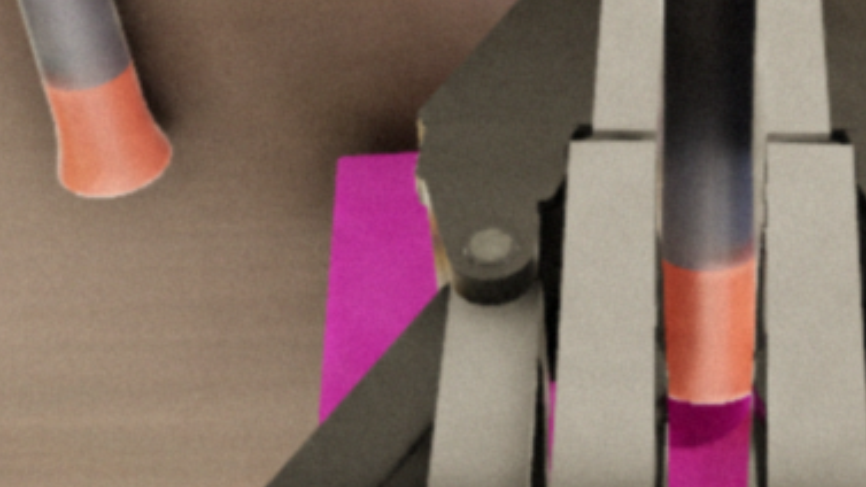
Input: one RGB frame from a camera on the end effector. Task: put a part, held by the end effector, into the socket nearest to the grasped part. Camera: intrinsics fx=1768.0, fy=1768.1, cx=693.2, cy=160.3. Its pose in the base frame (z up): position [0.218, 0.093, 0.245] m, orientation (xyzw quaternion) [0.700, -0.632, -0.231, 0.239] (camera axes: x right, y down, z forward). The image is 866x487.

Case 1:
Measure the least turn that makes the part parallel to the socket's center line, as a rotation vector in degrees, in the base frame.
[1, -13, -1]

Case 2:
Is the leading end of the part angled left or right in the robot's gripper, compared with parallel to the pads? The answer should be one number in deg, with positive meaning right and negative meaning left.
0

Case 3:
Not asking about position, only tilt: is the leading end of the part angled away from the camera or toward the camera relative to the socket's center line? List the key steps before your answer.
If it were straight, the part would be seen about 44° from end-on
It's seen about 58° from end-on
Its rear end leans 58 - 44 = 14° away from the camera, so its leading end points toward the camera
=> Toward

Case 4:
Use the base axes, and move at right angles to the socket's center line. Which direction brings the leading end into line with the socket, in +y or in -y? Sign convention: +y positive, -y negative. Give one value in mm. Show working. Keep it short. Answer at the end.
Move right ≈ -3.3 mm, along [0.08, -1.00, -0.01]
Move away from the camera ≈ -0.5 mm, along [0.00, 0.01, -1.00]
y: -3.3 × -1.0 + -0.5 × 0.01 = 3.3 mm
=> 3.3
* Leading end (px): (706, 370)
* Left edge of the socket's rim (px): (607, 393)
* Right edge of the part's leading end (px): (771, 370)
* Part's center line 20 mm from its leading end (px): (707, 227)
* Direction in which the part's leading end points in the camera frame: [-0.01, 0.90, 0.43]
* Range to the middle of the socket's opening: 22.4 cm
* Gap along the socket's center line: 3.9 mm
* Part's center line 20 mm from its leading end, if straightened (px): (709, 250)
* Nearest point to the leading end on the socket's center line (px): (679, 372)
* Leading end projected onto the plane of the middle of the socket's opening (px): (705, 392)
